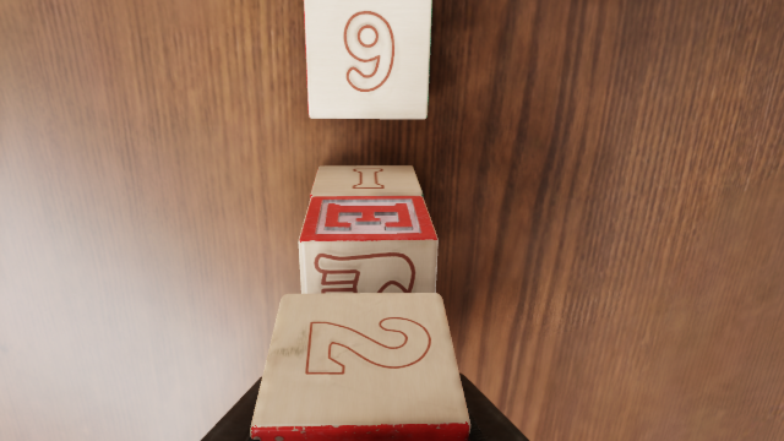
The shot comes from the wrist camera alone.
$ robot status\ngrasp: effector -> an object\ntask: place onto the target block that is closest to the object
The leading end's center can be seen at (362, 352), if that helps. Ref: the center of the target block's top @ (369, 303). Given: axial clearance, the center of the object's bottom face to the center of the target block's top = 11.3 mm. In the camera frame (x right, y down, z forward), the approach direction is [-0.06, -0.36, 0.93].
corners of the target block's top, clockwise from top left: (297, 240), (439, 238), (433, 359), (304, 362)
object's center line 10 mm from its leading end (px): (362, 390)
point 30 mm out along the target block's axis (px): (372, 397)
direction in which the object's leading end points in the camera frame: [-0.05, -0.47, 0.88]
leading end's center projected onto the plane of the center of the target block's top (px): (362, 321)
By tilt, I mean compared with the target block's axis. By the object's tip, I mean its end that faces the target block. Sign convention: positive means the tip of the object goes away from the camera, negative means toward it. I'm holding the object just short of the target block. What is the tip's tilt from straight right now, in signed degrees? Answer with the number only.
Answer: -7
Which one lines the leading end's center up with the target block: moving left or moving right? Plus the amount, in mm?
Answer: 1.6 mm right
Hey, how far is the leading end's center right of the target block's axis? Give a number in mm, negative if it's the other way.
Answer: -1.6
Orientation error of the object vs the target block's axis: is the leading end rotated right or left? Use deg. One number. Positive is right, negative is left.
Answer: 0
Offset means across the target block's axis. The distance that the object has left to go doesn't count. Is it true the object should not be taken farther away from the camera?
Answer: Yes
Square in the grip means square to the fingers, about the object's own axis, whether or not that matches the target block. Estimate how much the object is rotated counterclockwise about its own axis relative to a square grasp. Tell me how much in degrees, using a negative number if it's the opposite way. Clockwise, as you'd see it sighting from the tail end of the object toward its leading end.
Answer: 1
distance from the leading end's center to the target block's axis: 4.8 mm
